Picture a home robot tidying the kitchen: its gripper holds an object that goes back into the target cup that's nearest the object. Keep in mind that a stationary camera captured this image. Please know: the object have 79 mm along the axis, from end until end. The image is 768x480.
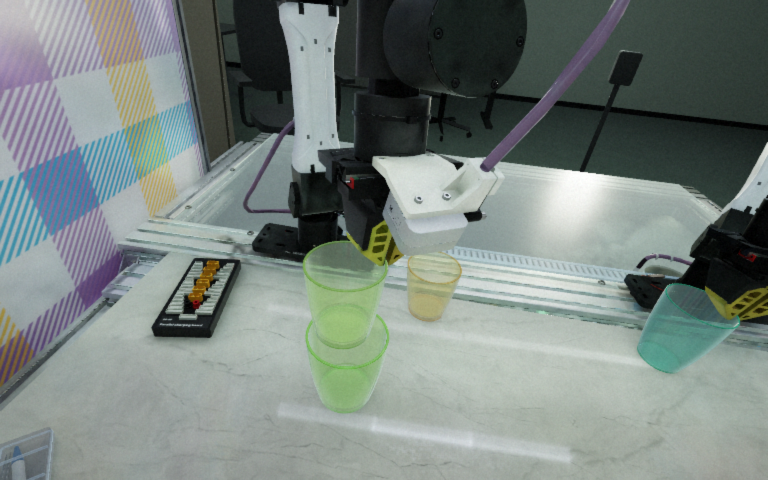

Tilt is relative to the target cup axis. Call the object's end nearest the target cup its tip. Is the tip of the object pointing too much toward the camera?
Yes
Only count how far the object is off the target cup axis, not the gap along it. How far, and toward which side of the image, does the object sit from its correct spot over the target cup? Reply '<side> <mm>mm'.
left 5mm
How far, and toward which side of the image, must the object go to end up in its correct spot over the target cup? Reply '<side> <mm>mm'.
right 5mm
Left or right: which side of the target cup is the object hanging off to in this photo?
left
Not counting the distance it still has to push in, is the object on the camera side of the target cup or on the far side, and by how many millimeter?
On the camera side, 2 mm.
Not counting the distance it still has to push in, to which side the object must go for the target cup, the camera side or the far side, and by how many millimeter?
To the far side, 2 mm.
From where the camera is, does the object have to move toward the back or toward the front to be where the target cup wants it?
back
